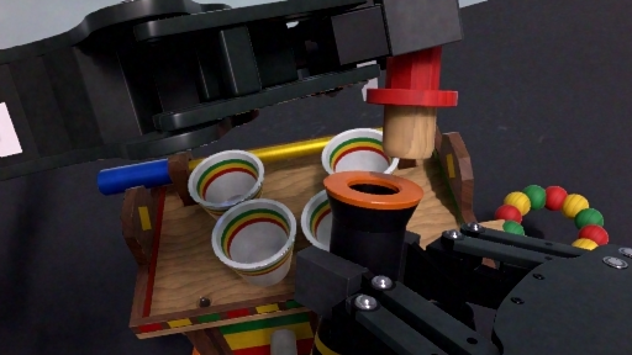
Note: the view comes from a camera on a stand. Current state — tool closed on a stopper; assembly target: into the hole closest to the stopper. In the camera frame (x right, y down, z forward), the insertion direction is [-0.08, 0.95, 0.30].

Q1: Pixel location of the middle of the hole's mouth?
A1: [373, 185]
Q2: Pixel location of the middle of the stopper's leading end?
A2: [406, 156]
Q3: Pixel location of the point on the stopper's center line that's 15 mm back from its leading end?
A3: [410, 100]
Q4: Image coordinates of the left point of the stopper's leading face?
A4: [382, 155]
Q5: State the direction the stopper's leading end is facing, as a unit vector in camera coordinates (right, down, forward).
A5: [-0.04, 0.98, 0.17]
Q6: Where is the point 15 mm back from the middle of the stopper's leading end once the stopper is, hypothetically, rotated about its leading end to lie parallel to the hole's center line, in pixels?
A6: [414, 101]
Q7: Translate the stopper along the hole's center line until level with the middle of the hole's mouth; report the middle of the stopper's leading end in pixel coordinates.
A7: [402, 187]
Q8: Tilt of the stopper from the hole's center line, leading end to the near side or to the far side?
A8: near side
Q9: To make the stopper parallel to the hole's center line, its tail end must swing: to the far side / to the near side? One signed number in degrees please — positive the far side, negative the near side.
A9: -7
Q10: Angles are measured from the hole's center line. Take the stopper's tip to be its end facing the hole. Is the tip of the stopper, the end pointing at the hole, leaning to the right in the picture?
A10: Yes
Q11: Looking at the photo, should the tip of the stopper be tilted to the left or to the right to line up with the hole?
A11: To the left.
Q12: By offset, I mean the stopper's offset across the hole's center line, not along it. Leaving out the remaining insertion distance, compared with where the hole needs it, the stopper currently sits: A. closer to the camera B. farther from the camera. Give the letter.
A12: B
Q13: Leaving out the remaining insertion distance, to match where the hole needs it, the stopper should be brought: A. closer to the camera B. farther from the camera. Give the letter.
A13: A
